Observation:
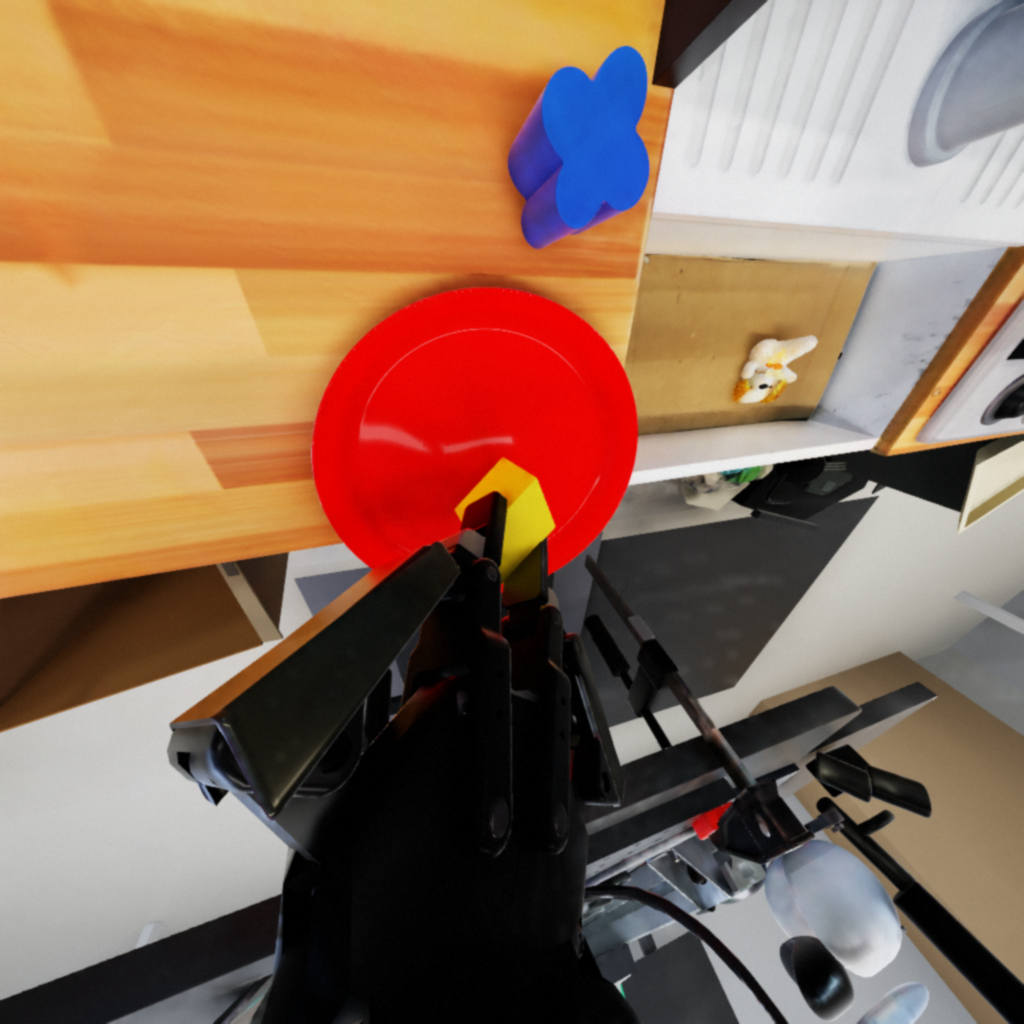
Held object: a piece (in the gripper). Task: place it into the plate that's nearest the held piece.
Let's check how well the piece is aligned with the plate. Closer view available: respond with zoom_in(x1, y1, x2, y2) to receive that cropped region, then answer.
zoom_in(90, 130, 680, 720)
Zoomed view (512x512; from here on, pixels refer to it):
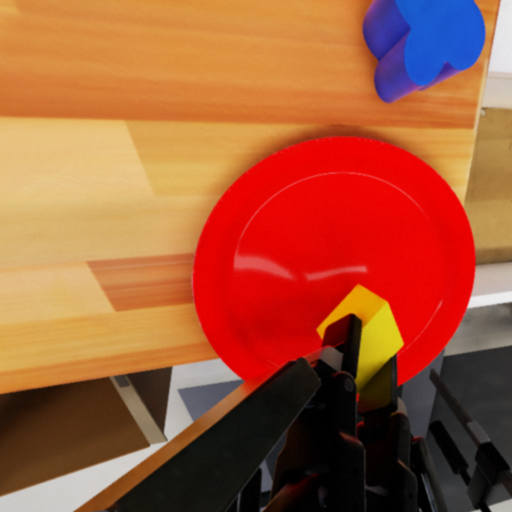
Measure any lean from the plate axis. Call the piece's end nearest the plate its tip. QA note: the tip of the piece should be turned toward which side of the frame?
Right
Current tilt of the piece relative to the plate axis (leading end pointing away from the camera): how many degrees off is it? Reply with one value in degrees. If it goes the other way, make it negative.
5
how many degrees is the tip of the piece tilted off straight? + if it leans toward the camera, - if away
-5°
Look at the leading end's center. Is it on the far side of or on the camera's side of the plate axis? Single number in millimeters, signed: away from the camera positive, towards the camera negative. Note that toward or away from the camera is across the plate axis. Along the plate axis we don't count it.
4.9
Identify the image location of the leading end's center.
(346, 324)
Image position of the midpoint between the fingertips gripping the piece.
(362, 338)
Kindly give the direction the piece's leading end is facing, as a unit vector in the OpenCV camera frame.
[-0.39, -0.38, 0.84]
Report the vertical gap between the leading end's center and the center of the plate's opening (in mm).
8.0 mm
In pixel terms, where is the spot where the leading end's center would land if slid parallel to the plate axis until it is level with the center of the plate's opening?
(343, 318)
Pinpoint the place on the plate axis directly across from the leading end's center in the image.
(355, 312)
